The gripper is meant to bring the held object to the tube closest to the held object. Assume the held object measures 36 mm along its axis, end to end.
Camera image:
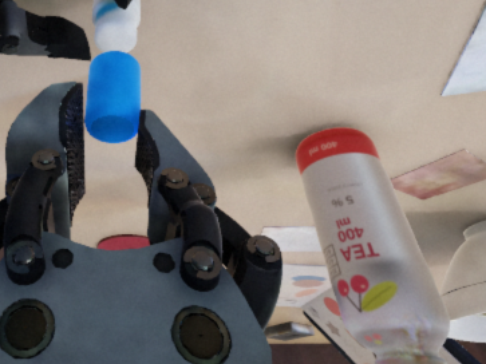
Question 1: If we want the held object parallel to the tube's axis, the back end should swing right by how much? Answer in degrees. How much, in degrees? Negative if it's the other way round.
1
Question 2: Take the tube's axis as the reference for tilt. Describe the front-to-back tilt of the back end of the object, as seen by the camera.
Leaning toward the camera
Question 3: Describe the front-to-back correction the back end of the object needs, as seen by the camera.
Leaning away from the camera
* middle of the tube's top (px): [115, 41]
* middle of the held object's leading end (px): [114, 70]
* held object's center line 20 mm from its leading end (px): [113, 101]
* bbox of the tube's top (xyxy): [94, 24, 136, 56]
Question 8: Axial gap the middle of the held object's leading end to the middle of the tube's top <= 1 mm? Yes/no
no
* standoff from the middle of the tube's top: 20.9 mm
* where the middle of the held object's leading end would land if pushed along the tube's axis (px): [115, 40]
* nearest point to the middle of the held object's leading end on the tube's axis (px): [114, 70]
